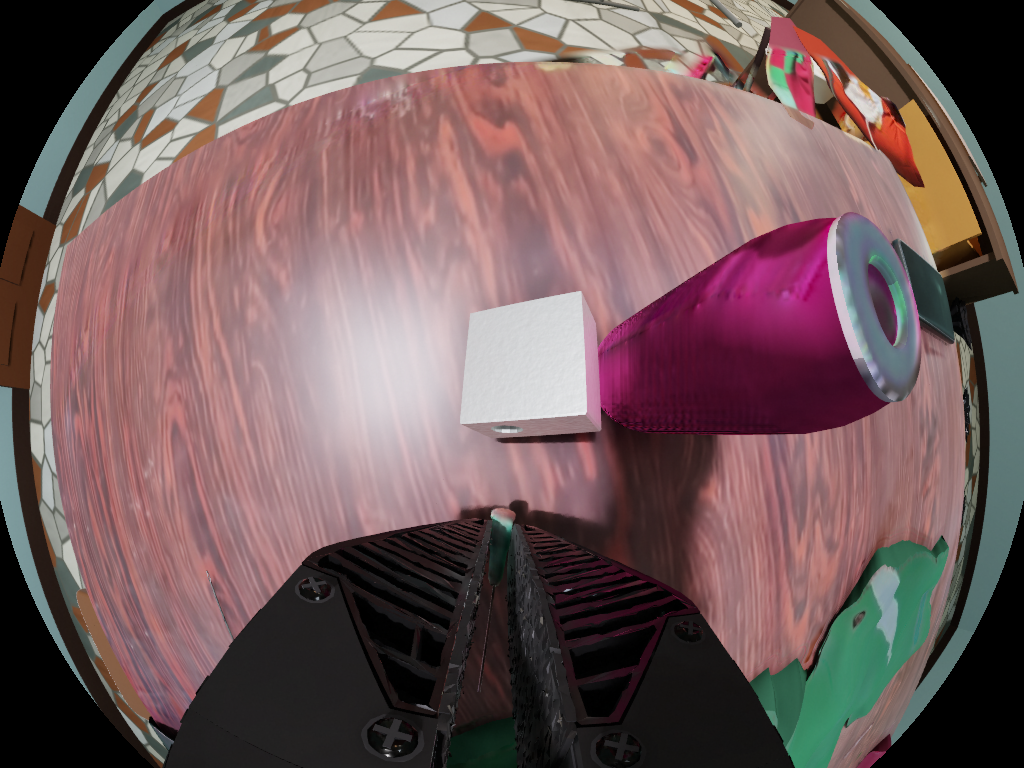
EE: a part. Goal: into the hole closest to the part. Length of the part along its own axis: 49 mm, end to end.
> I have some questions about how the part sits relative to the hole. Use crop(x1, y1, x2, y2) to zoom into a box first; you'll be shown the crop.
crop(350, 370, 620, 640)
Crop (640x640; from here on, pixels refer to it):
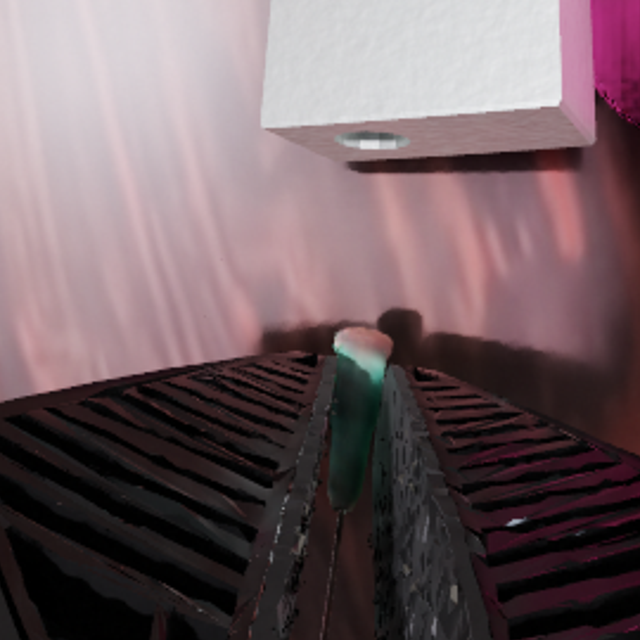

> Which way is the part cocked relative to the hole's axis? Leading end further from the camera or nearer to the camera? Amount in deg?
Further, 26°

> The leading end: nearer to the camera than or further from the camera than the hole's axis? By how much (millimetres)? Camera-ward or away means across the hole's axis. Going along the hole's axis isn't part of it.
Further, 5.4 mm

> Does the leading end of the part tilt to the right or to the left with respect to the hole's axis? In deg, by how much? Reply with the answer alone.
Right, 4°

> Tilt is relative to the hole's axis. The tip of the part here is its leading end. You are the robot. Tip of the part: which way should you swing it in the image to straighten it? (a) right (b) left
b

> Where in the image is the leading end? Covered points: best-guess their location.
[363, 340]

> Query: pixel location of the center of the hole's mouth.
[372, 140]

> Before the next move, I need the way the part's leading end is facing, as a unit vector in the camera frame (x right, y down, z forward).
[0.10, -0.68, 0.73]

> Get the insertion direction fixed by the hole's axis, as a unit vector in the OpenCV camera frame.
[0.04, -0.94, 0.35]

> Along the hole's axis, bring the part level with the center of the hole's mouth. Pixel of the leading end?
[371, 150]
